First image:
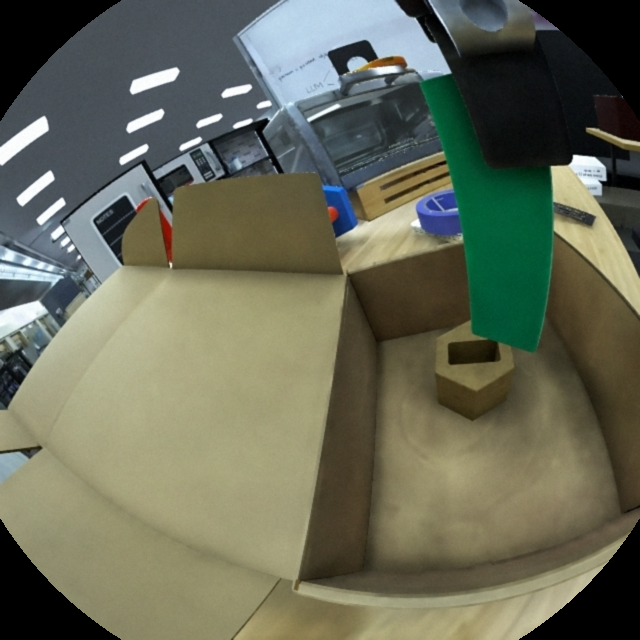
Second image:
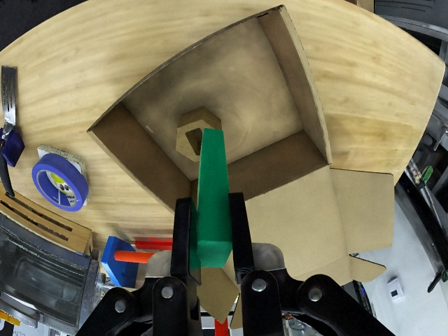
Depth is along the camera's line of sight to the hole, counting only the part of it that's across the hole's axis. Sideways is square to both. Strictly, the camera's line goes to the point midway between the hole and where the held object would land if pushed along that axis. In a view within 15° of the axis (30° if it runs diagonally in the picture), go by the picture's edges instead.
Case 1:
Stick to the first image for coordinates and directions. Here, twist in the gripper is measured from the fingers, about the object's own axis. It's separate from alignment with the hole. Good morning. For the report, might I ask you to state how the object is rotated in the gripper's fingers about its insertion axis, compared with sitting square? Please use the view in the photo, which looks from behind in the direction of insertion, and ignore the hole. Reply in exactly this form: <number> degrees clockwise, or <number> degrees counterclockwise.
15 degrees clockwise
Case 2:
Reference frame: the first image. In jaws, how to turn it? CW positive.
-15°
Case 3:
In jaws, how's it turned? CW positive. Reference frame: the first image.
+15°
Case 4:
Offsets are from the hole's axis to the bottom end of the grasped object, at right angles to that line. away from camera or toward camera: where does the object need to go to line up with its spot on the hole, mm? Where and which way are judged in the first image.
away from camera, 16 mm
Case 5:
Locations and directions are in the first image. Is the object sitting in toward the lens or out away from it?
in
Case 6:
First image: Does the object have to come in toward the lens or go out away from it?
out
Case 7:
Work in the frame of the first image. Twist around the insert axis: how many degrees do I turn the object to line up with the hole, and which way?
28°, counterclockwise
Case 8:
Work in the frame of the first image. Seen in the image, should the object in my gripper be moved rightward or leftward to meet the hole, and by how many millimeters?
Leftward, 16 mm
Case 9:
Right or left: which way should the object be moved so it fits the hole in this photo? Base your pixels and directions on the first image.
left
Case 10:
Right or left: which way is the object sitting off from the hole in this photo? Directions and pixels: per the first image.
right
